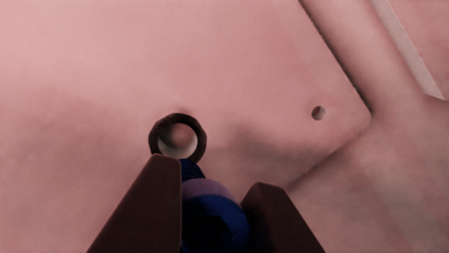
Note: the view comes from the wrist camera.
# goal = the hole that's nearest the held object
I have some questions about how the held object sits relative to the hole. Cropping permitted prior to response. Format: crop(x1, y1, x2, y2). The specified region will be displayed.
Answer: crop(70, 63, 260, 253)
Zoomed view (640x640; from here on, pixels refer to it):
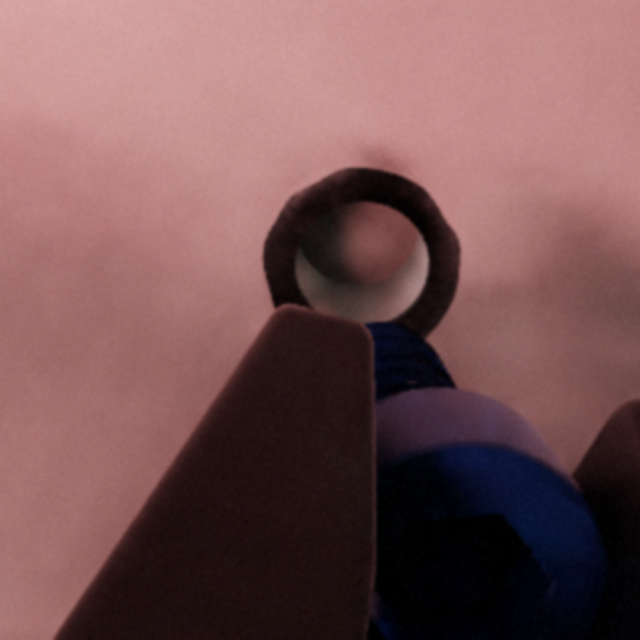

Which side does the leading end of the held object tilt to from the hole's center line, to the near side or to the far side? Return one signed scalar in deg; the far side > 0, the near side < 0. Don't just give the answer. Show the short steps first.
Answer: Leading end at (374, 387)
20 mm back along its center line: (429, 521)
If it were straight, that would be at (392, 550)
The difference has a component of 22.9 px to the near side
At about 20.56 px/mm, that's 22.9 / 20.56 = 1.1 mm
Its back end leans asin(1.1 / 20) = 3° that way, so its leading end points to the far side
=> +3

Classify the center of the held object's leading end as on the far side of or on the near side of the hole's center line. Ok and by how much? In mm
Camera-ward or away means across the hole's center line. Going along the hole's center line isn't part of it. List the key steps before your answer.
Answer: Leading end at (374, 387), hole at (362, 266)
Gap along the axis ≈ 15.5 mm
Pushed straight in, it lands at (365, 303)
Its miss has a component of 36.4 px to the far side
Scale that way ≈ 14.46 px/mm
Offset = 36.4 / 14.46 = 2.5 mm
=> 2.5 mm to the far side

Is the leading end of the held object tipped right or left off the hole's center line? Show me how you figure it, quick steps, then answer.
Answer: Leading end at (374, 387)
20 mm back along its center line: (429, 521)
If it were straight, that would be at (392, 550)
The difference has a component of 39.6 px right
At about 22.6 px/mm, that's 39.6 / 22.6 = 1.8 mm
Its back end leans asin(1.8 / 20) = 5° that way, so its leading end points left
=> Left
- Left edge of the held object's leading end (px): (303, 398)
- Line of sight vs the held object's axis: 19 deg
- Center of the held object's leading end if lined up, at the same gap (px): (371, 345)
